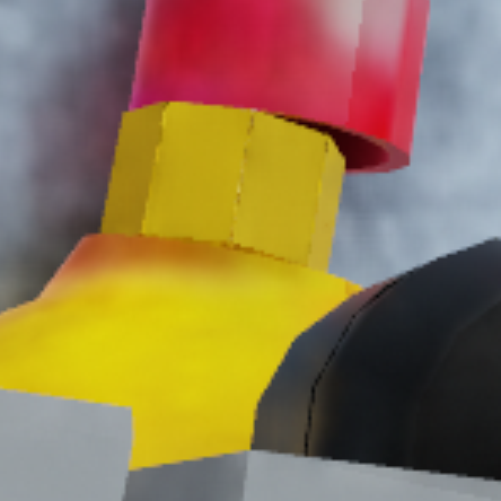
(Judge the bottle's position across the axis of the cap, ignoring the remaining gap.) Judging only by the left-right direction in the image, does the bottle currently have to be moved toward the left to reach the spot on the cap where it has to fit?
No
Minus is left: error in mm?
-2.4 mm
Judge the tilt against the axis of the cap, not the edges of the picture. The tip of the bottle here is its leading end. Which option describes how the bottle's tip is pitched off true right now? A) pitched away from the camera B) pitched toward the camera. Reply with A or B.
A
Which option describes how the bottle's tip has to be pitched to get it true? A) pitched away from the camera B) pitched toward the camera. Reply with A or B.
B
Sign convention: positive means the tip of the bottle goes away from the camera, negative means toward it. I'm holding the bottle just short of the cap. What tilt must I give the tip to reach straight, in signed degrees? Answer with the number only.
-4
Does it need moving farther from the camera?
Yes.
